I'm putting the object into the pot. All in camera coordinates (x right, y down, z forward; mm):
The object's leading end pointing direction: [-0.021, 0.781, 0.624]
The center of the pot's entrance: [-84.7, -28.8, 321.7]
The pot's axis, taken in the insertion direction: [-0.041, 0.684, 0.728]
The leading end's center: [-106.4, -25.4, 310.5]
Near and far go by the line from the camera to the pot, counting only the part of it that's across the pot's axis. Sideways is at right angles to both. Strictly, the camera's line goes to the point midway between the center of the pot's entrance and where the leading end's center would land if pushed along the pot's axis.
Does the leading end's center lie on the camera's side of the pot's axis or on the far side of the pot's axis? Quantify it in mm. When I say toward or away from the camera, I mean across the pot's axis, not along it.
camera's side, 2.0 mm

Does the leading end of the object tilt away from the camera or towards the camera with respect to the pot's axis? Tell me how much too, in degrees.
towards, 8.1°

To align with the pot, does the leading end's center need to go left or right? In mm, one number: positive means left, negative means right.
-24.1

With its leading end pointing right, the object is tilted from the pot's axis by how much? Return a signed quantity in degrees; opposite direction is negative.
-1.8
